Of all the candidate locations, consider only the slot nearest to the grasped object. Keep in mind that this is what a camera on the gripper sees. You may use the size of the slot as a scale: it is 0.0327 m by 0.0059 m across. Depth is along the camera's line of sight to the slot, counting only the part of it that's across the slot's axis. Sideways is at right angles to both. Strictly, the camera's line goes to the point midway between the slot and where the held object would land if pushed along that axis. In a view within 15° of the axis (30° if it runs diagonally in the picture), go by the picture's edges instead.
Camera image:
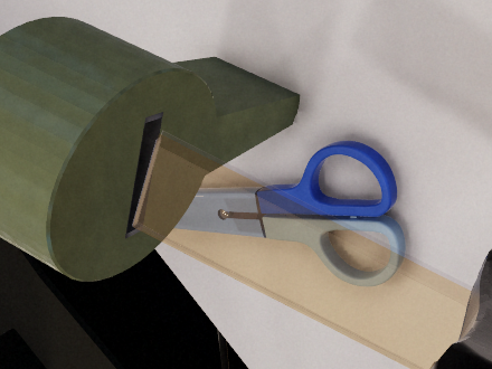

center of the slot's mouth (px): (143, 176)
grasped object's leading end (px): (146, 179)
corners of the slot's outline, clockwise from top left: (145, 123), (161, 117), (142, 225), (126, 233)
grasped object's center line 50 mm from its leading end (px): (333, 274)
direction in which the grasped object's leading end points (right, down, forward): [-0.89, -0.45, 0.04]
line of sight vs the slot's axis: 58.1°
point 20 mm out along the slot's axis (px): (206, 209)
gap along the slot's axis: 0.0093 m
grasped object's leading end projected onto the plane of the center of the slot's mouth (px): (115, 163)

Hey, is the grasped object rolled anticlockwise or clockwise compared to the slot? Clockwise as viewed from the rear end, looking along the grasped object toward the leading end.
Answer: anticlockwise

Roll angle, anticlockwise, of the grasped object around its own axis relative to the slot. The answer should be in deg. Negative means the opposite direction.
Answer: 4.2

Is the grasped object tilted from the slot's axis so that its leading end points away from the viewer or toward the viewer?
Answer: toward

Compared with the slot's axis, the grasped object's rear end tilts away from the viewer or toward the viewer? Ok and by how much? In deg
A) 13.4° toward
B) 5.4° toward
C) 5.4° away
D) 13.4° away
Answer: D

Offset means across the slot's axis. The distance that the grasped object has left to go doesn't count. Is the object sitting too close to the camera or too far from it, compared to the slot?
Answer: Too close

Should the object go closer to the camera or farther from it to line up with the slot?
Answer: Farther
